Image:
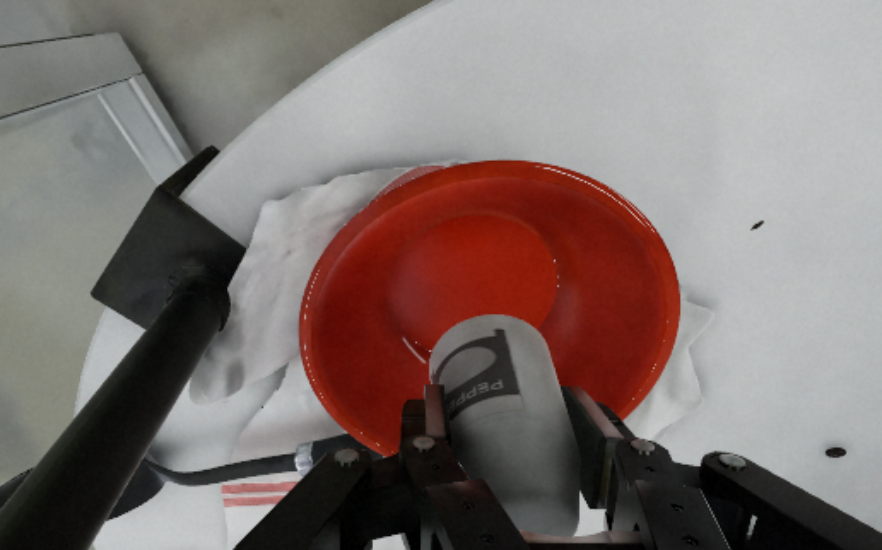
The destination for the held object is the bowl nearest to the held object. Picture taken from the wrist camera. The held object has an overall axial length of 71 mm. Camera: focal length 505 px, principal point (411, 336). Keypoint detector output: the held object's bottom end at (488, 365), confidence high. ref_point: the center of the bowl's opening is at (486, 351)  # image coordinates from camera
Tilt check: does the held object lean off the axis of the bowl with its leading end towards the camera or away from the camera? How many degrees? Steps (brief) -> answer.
If it were straight, the held object would be seen about 38° from end-on
It's seen about 37° from end-on
Its back end leans 38 - 37 = 1° towards the camera, so its leading end points away from the camera
Final answer: Away, 1°

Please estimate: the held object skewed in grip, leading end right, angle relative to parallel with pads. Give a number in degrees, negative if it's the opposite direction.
0

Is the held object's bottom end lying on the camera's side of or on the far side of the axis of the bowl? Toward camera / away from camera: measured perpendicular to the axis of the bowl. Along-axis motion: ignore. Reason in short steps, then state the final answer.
Leading end at (488, 365), bowl at (486, 351)
Gap along the axis ≈ 30.2 mm
Pushed straight in, it lands at (480, 321)
Its miss has a component of 30.9 px towards the camera
Scale that way ≈ 1.91 px/mm
Offset = 30.9 / 1.91 = 16.2 mm
Final answer: Camera's side
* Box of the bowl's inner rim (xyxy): [311, 177, 667, 469]
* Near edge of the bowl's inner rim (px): (452, 182)
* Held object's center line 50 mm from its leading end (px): (511, 468)
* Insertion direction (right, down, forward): [0.00, -0.56, 0.83]
